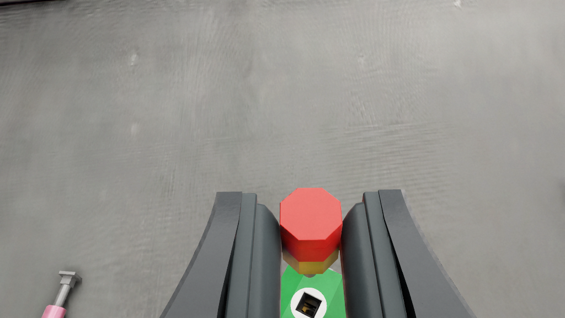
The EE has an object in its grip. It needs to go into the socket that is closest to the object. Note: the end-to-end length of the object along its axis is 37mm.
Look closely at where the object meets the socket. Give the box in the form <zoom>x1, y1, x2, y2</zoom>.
<zoom>250, 208, 360, 318</zoom>
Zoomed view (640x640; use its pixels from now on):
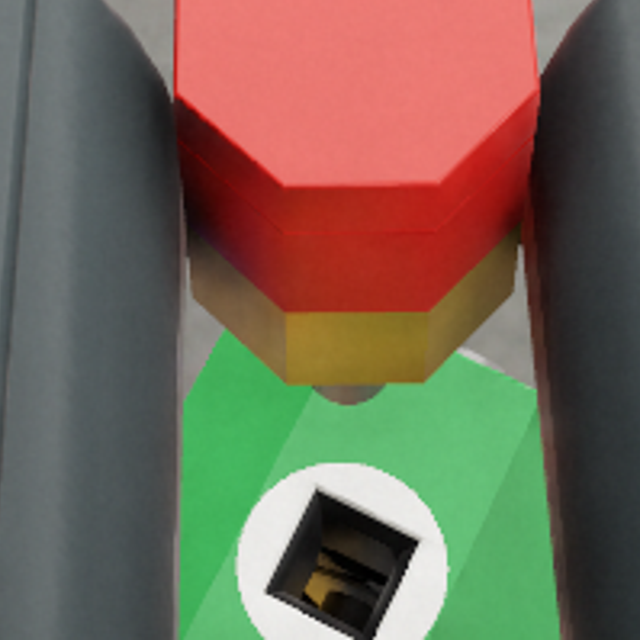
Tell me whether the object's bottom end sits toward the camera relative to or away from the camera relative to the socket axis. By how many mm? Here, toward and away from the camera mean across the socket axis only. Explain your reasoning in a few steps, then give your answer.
Lower end at (347, 377), socket at (342, 565)
Gap along the axis ≈ 20.3 mm
Pushed straight in, it lands at (348, 508)
Its miss has a component of 56.3 px away from the camera
Scale that way ≈ 15.96 px/mm
Offset = 56.3 / 15.96 = 3.5 mm
=> away, 3.5 mm
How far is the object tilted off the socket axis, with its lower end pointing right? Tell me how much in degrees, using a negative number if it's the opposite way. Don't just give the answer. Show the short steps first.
Lower end at (347, 377)
30 mm back along its center line: (352, 105)
If it were straight, that would be at (344, 114)
The difference has a component of 8.1 px right
At about 21.53 px/mm, that's 8.1 / 21.53 = 0.4 mm
Its back end leans asin(0.4 / 30) = 1° that way, so its lower end points left
=> -1
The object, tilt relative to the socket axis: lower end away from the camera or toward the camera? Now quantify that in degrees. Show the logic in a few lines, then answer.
Lower end at (347, 377)
30 mm back along its center line: (352, 105)
If it were straight, that would be at (344, 114)
The difference has a component of 8.8 px away from the camera
At about 19.01 px/mm, that's 8.8 / 19.01 = 0.5 mm
Its back end leans asin(0.5 / 30) = 1° that way, so its lower end points toward the camera
=> toward, 1°
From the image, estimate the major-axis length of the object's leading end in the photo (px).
82 px
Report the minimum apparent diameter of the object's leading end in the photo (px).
77 px
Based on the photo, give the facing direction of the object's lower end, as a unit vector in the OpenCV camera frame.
[0.04, 0.63, 0.77]
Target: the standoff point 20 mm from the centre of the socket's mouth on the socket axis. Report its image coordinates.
(340, 440)
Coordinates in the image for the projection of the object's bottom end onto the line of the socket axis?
(340, 437)
